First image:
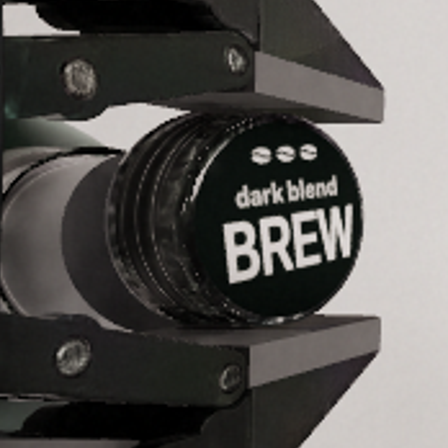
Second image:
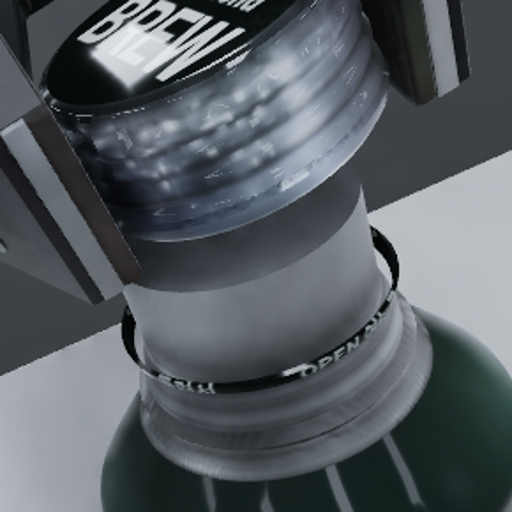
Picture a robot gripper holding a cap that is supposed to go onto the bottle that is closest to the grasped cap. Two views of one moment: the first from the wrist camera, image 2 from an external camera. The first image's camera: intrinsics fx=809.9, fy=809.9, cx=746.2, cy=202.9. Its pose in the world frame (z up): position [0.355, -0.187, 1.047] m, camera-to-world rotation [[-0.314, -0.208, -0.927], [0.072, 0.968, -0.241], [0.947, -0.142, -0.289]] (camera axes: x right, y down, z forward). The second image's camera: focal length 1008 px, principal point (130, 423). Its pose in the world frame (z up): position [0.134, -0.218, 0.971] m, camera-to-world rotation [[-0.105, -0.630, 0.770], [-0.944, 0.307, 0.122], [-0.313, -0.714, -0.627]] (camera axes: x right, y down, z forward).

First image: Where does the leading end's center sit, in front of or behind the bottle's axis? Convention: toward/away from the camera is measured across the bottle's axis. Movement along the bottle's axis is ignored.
Behind
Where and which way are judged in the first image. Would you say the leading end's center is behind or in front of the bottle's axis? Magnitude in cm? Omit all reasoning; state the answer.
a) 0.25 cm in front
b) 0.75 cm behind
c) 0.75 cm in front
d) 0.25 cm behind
d
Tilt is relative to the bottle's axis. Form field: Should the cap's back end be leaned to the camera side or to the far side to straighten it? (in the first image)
The back end should be leaned 2° to the far side.
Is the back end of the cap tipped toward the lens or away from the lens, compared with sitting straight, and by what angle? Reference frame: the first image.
Toward the lens, 2°
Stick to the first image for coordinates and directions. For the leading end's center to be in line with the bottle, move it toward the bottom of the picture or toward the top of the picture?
Down
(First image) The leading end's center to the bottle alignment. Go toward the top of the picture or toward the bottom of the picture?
Down
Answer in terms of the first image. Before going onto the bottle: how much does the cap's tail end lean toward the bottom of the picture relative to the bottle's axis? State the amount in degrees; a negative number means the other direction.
8
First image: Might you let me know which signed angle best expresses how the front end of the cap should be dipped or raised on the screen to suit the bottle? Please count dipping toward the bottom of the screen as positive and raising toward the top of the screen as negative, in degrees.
+8°
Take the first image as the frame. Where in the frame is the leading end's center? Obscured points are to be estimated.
(211, 218)
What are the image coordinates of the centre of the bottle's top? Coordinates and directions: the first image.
(163, 241)
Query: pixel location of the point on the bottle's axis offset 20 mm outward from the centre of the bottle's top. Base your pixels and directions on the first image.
(248, 226)
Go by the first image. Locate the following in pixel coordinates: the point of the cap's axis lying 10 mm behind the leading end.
(253, 218)
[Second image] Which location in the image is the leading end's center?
(238, 145)
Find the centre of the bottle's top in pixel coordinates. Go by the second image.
(230, 212)
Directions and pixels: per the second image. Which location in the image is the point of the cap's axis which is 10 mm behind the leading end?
(206, 74)
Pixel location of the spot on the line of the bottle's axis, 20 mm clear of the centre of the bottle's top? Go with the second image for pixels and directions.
(187, 67)
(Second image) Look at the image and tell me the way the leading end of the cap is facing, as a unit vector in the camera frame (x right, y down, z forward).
[0.44, 0.66, 0.61]
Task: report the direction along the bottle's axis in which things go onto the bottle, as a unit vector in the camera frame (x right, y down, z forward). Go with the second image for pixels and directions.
[0.31, 0.71, 0.63]
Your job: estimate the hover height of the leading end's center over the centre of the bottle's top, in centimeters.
0.92
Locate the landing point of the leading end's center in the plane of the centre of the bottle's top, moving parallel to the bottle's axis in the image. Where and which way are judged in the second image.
(256, 209)
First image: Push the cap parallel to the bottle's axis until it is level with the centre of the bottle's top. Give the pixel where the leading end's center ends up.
(173, 225)
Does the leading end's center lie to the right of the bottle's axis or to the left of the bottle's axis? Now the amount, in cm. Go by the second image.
0.33 cm right
